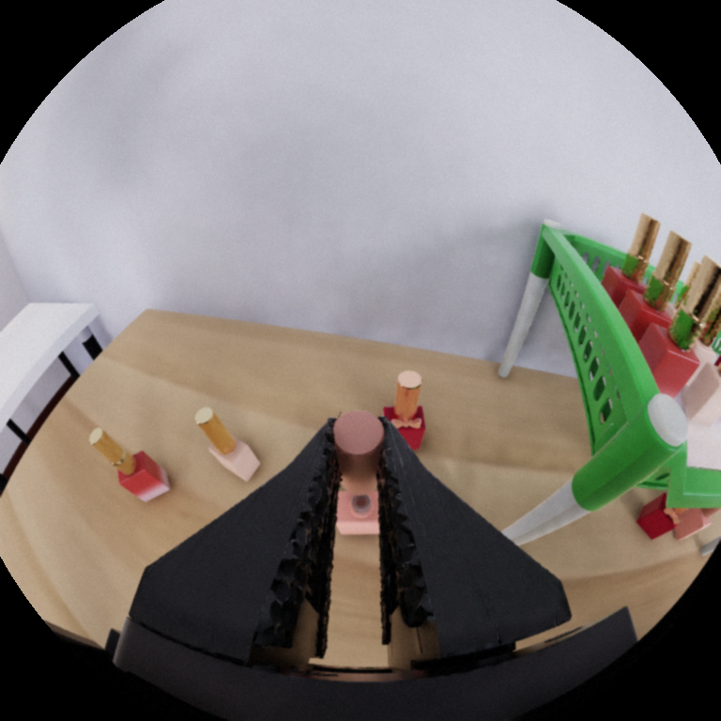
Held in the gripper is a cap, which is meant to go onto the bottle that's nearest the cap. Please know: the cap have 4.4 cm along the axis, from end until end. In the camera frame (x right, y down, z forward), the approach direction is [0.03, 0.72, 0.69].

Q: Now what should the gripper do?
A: Swing the cap's upper end 6 degrees to the far side, pivoting on its lower end. Move the cap 3.2 mm to the far side. Then push it straight on.

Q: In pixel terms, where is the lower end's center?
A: (360, 476)

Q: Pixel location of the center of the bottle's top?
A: (360, 501)

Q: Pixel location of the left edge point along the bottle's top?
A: (351, 501)

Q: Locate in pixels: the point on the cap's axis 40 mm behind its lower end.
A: (358, 437)

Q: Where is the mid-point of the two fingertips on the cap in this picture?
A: (359, 432)

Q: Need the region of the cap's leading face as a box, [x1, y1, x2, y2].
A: [340, 457, 380, 495]

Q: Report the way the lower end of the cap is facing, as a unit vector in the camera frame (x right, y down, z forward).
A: [0.01, 0.65, 0.76]

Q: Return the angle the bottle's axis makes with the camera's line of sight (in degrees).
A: 18 degrees

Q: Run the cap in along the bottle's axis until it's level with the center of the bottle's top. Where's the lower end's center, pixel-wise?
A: (362, 506)
